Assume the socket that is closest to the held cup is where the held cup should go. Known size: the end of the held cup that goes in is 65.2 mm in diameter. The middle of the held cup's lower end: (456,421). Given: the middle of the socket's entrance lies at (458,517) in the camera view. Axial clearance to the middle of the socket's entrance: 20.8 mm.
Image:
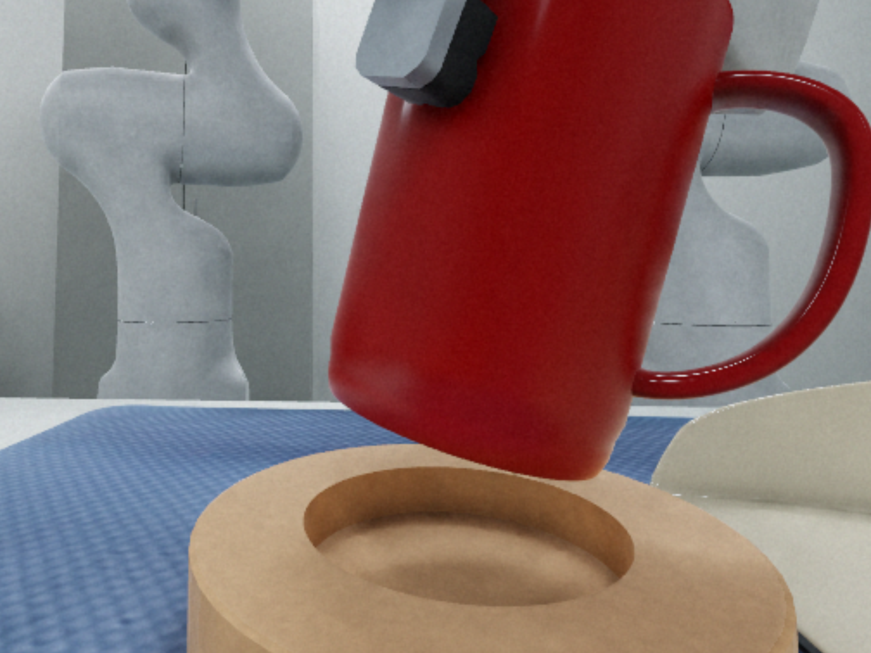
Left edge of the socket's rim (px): (308,504)
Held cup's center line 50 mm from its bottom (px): (509,209)
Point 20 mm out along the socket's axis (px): (457,426)
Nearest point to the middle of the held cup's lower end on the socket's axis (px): (457,422)
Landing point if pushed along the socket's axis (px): (457,515)
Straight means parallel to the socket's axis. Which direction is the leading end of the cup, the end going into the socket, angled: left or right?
left
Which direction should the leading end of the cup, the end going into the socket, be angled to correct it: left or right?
right
